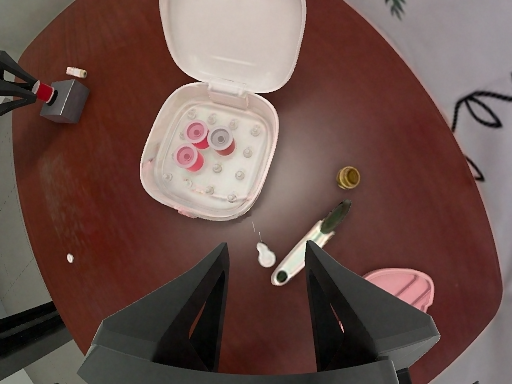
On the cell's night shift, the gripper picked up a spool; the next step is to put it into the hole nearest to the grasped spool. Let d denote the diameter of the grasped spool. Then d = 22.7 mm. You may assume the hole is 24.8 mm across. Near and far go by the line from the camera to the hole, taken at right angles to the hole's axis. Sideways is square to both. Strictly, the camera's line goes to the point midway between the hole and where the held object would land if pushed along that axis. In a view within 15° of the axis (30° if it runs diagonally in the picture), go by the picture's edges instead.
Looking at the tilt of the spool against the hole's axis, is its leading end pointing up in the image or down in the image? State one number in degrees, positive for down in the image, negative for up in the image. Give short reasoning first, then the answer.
Leading end at [50, 95]
20 mm back along its center line: [39, 90]
If it were straight, that would be at [40, 89]
The difference has a component of 1.2 px down in the image
At about 0.78 px/mm, that's 1.2 / 0.78 = 1.5 mm
Its back end leans asin(1.5 / 20) = 4° that way, so its leading end points up in the image
Final answer: -4

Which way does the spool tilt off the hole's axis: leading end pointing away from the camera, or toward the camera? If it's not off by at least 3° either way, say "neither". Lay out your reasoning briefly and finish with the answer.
If it were straight, the spool would be seen about 62° from end-on
It's seen about 69° from end-on
Its back end leans 69 - 62 = 7° away from the camera, so its leading end points toward the camera
Final answer: Toward
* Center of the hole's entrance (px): [52, 98]
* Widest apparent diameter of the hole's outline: 18 px
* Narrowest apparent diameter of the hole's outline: 8 px
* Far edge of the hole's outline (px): [49, 96]
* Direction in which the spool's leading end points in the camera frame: [0.20, 0.07, 0.98]
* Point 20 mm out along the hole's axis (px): [42, 92]
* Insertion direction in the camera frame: [0.05, 0.09, 1.00]
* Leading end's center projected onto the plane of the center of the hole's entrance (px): [54, 97]
